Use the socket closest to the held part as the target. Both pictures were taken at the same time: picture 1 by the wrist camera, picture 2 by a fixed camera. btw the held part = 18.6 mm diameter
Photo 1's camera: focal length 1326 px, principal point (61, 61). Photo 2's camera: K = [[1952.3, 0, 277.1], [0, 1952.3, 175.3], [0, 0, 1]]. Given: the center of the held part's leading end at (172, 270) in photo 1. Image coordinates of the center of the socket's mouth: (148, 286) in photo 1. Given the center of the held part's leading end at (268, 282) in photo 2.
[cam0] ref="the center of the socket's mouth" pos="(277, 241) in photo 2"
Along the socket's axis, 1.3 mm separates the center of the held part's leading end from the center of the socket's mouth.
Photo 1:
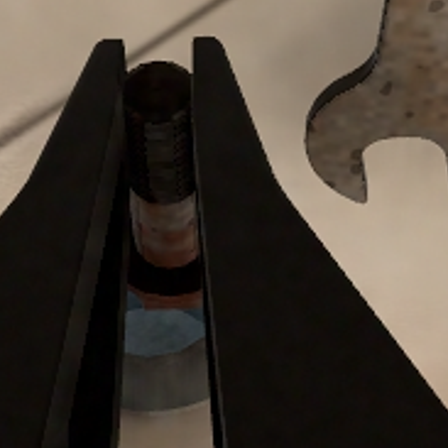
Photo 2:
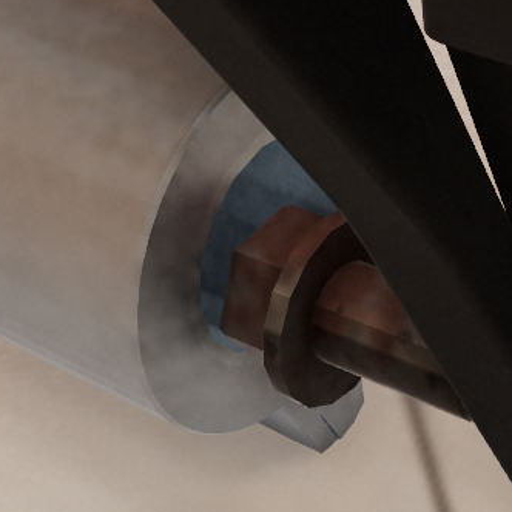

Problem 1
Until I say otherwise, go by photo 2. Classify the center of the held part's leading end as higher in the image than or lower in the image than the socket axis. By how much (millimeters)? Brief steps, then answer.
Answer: Leading end at (268, 282), socket at (277, 241)
Gap along the axis ≈ 1.3 mm
Pushed straight in, it lands at (257, 277)
Its miss has a component of 40.7 px toward the bottom of the picture
Scale that way ≈ 10.42 px/mm
Offset = 40.7 / 10.42 = 3.9 mm
Final answer: lower, 3.9 mm
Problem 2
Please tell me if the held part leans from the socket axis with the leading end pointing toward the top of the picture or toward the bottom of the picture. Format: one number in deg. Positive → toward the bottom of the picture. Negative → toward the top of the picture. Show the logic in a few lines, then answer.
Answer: Leading end at (268, 282)
10 mm back along its center line: (352, 315)
If it were straight, that would be at (351, 317)
The difference has a component of 2.8 px toward the top of the picture
At about 10.81 px/mm, that's 2.8 / 10.81 = 0.3 mm
Its rear end leans asin(0.3 / 10) = 2° that way, so its leading end points toward the bottom of the picture
Final answer: 2
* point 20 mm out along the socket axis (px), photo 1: (143, 209)
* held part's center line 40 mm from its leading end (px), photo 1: (158, 104)
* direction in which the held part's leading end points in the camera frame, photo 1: [0.11, 0.64, 0.76]
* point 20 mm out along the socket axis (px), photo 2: (448, 312)
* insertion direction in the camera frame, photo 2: [-0.77, -0.30, 0.56]
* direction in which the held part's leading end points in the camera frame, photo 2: [-0.78, -0.28, 0.56]
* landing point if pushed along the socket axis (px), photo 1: (172, 275)
